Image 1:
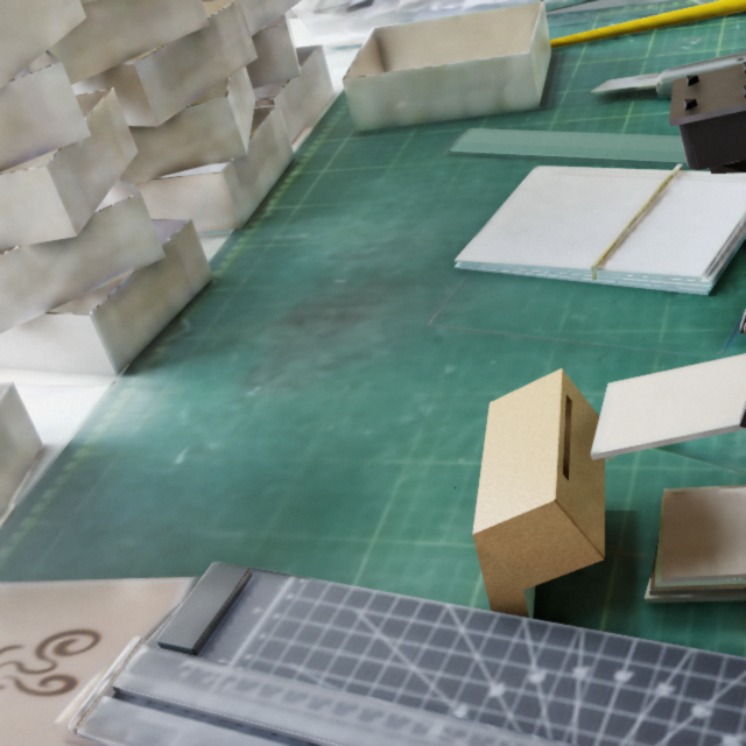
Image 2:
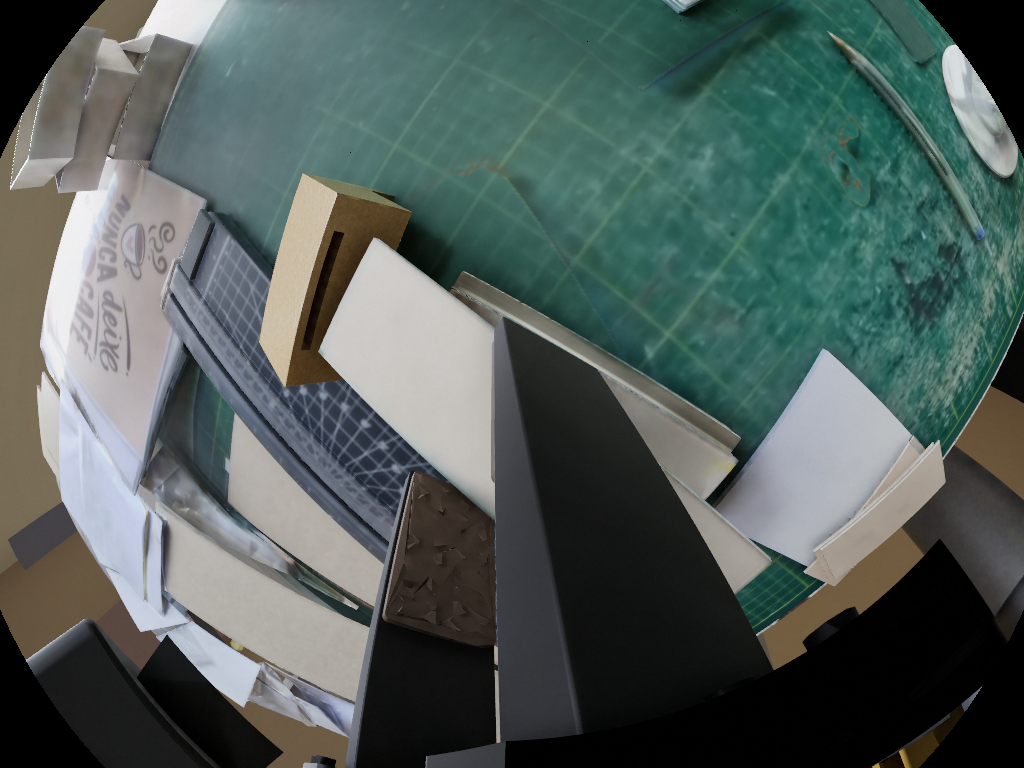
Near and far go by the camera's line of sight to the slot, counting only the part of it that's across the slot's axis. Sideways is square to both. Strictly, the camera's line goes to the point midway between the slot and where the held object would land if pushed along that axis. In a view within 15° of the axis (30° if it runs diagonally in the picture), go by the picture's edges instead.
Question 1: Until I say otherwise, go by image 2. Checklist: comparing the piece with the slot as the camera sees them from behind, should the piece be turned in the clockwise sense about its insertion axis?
No

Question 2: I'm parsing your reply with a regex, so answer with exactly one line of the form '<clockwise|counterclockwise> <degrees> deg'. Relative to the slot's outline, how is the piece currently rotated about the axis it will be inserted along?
clockwise 6 deg

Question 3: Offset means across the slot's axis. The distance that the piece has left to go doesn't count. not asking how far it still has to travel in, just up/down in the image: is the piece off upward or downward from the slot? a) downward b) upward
b

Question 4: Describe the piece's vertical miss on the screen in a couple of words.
Too far up

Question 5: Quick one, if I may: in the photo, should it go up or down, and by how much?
Down, 5 mm

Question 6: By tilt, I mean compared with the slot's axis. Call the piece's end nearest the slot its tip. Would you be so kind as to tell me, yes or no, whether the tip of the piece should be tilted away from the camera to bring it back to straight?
Yes

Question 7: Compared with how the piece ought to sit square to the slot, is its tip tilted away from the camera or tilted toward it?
Toward it

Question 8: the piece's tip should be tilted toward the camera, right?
no

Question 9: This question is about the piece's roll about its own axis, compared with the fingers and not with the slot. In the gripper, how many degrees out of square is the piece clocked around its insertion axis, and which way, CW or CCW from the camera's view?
4° CW
